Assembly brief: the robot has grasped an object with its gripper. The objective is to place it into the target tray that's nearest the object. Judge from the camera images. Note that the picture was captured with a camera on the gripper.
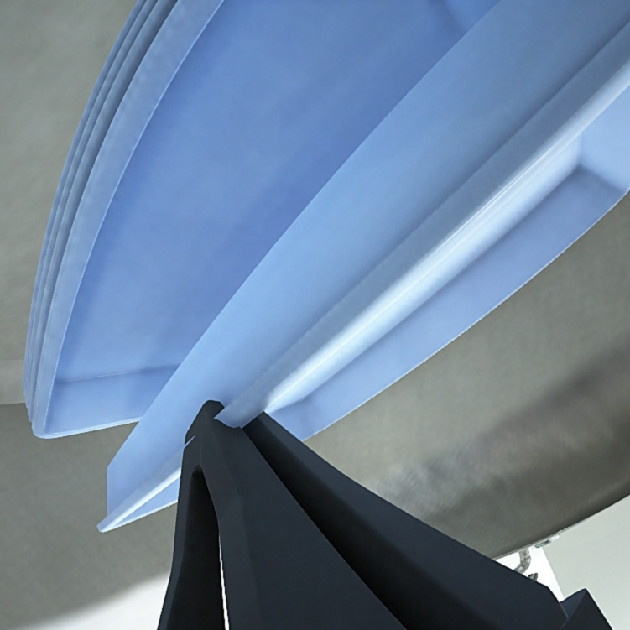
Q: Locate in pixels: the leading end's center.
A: (355, 310)

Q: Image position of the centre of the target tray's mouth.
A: (293, 286)

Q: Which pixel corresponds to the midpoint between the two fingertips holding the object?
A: (213, 414)

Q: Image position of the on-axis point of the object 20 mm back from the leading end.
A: (380, 347)

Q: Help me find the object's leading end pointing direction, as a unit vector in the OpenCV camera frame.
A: [-0.50, -0.81, 0.30]

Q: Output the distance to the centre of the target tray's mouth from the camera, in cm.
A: 17.1 cm

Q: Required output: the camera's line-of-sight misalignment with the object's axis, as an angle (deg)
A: 75 degrees

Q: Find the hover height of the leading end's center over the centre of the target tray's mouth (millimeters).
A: 21.6 mm

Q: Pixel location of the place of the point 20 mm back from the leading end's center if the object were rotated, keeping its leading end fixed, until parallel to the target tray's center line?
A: (378, 348)

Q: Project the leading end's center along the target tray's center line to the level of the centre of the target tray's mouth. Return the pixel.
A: (332, 271)

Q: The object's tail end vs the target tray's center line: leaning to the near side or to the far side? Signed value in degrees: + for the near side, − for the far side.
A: -2

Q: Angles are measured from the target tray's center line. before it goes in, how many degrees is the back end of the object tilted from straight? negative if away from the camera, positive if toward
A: -2°

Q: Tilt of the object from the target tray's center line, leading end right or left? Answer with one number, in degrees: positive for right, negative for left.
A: -3

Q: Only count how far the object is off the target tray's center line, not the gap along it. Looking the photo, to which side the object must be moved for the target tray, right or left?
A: Left

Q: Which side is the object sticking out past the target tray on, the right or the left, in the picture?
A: right

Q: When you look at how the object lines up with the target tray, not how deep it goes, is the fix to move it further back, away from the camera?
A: No

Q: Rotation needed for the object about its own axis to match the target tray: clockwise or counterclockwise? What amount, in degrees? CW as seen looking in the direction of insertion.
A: 0 degrees

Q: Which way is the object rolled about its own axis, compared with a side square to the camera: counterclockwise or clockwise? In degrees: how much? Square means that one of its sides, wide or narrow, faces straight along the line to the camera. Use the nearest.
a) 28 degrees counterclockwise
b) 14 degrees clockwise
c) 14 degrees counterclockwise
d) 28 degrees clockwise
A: a
